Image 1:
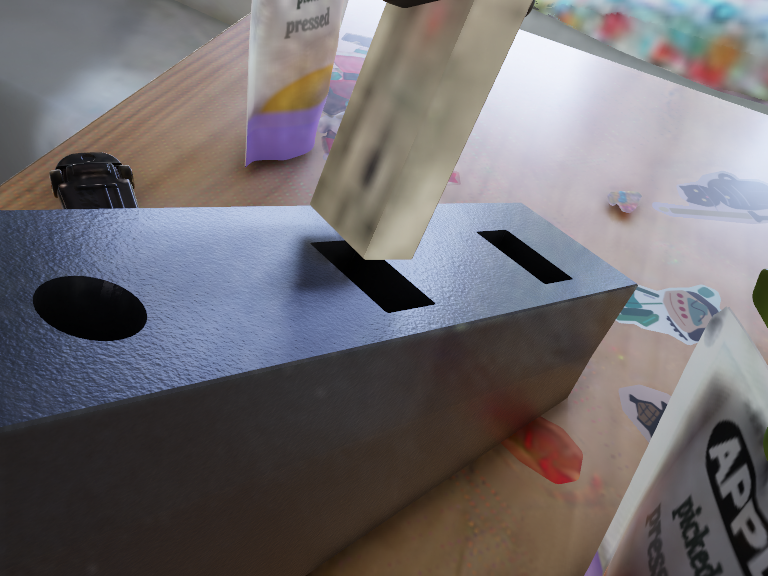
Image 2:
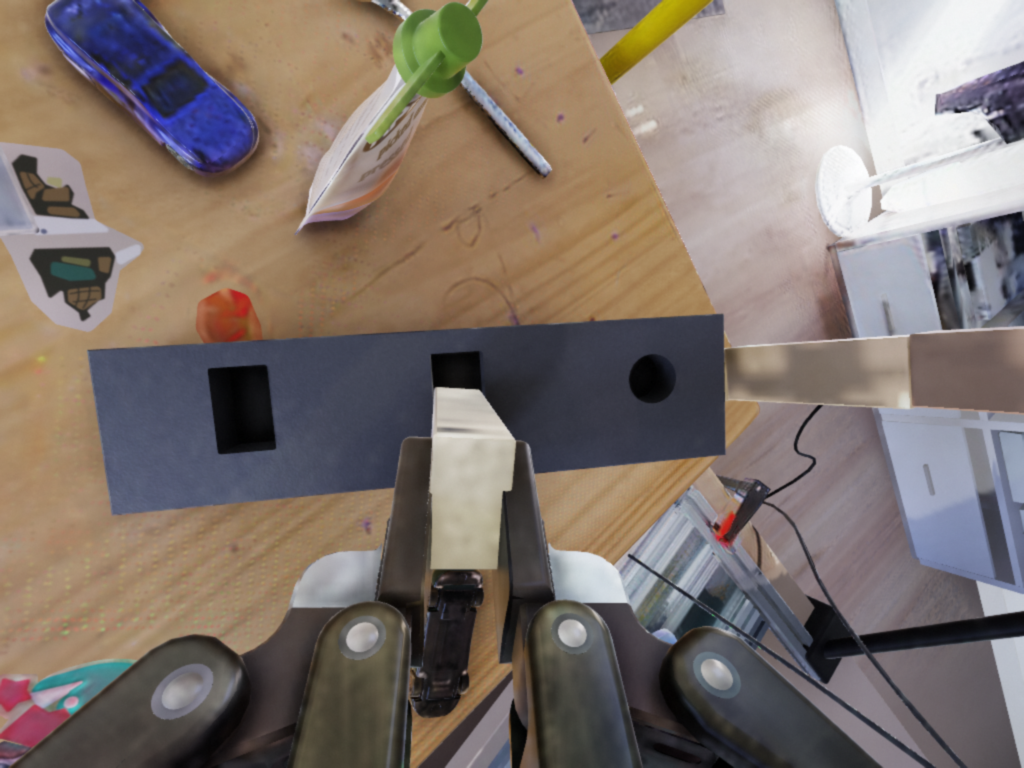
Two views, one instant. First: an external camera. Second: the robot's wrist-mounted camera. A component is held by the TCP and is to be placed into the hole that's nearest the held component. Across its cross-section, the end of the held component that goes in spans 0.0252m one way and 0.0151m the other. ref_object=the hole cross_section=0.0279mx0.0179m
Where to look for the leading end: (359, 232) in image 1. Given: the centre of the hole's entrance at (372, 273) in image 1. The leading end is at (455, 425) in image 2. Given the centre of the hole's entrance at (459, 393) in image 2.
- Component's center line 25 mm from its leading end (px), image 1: (398, 137)
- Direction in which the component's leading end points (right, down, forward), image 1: [-0.36, 0.82, 0.43]
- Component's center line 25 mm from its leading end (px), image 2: (458, 443)
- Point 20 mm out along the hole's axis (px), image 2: (461, 401)
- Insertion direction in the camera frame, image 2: [-0.14, -0.10, 0.99]
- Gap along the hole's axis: 4.8 mm
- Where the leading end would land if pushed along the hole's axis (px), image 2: (454, 422)
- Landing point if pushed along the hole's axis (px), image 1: (352, 249)

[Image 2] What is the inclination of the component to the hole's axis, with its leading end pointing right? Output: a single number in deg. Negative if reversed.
-1

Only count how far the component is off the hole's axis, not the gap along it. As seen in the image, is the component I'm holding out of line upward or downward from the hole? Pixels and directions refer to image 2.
downward

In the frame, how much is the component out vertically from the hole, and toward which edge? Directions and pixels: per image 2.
10.1 mm, toward the bottom edge

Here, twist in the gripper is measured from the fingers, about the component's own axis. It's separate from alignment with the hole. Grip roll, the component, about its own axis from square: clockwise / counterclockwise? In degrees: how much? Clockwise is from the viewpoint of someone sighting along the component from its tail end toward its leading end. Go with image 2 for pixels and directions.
1 deg clockwise

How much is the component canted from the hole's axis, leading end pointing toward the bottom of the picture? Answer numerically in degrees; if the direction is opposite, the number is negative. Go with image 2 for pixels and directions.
-1

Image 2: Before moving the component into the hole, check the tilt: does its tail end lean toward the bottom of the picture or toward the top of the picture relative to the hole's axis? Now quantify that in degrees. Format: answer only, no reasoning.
1 deg down

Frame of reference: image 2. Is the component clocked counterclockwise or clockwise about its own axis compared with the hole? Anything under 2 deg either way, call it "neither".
Clockwise

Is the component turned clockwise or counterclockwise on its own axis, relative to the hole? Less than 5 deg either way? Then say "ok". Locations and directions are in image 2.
Clockwise

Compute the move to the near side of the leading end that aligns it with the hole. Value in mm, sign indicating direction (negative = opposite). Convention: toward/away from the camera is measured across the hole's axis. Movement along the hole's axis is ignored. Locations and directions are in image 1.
7.7
